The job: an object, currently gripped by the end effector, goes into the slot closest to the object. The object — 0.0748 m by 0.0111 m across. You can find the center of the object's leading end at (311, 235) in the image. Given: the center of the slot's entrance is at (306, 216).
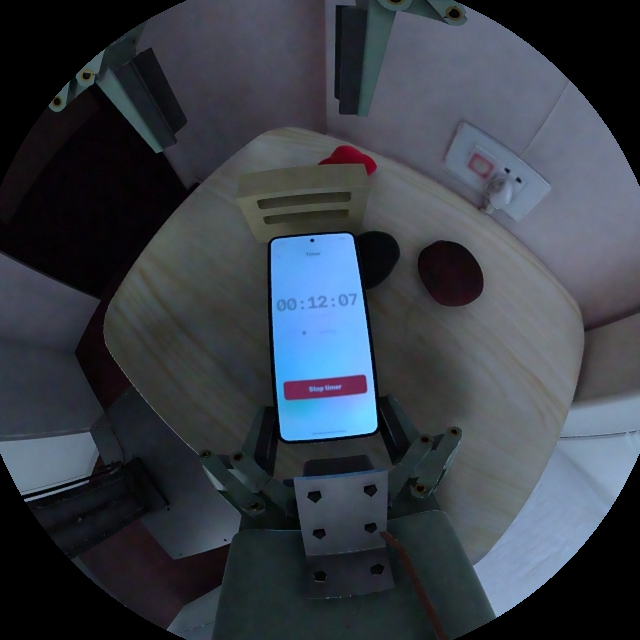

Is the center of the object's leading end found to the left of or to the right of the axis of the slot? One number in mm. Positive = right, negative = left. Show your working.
Leading end at (311, 235), slot at (306, 216)
Gap along the axis ≈ 21.5 mm
Pushed straight in, it lands at (310, 215)
Its miss has a component of 4.0 px right
Scale that way ≈ 1.12 px/mm
Offset = 4.0 / 1.12 = 3.6 mm
=> 3.6

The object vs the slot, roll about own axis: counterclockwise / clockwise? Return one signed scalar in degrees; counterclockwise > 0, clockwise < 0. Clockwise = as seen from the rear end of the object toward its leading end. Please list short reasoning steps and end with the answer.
Across its leading end, its midline runs from (272, 239) to (350, 233)
Matched to the slot, that would run from (273, 239) to (350, 232)
So it's rolled about 1° clockwise
=> -1

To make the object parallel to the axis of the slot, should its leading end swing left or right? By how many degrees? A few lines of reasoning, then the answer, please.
Leading end at (311, 235)
50 mm back along its center line: (316, 289)
If it were straight, that would be at (315, 290)
The difference has a component of 0.6 px right
At about 1.3 px/mm, that's 0.6 / 1.3 = 0.5 mm
Its rear end leans asin(0.5 / 50) = 1° that way, so its leading end points left
=> 1° right

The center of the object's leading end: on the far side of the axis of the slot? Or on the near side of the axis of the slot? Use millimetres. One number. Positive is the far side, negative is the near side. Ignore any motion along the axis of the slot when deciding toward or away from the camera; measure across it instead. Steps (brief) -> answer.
Leading end at (311, 235), slot at (306, 216)
Gap along the axis ≈ 21.5 mm
Pushed straight in, it lands at (310, 215)
Its miss has a component of 0.1 px to the far side
Scale that way ≈ 0.67 px/mm
Offset = 0.1 / 0.67 = 0.1 mm
=> 0.1

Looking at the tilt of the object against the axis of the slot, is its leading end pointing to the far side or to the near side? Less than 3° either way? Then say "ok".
ok

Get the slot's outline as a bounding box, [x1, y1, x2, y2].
[262, 209, 349, 225]

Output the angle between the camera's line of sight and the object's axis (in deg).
56

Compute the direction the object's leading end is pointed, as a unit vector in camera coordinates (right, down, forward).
[-0.09, -0.97, 0.24]

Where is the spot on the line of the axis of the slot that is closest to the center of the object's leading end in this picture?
(307, 235)

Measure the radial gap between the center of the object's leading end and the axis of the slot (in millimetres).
3.6
